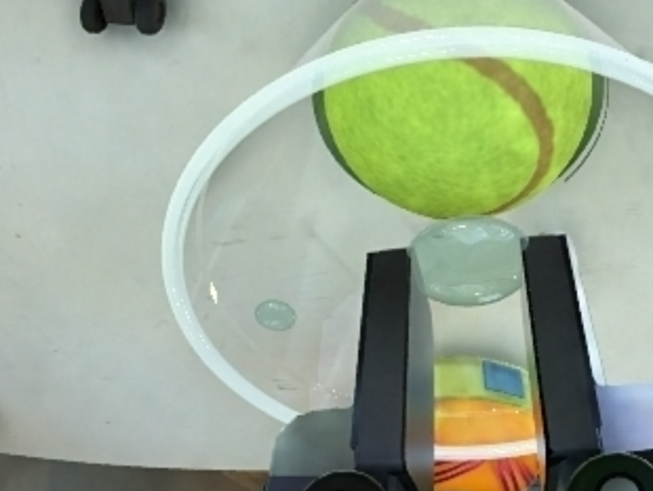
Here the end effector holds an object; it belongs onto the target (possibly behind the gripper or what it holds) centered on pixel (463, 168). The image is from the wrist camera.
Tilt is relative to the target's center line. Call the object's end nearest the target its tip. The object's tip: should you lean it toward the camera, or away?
away
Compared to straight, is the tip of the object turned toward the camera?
Yes
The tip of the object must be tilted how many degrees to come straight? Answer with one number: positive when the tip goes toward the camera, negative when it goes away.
-8°
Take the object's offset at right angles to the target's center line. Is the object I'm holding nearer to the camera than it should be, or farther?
It's nearer than it should be.
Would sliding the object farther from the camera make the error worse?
No
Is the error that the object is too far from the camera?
No
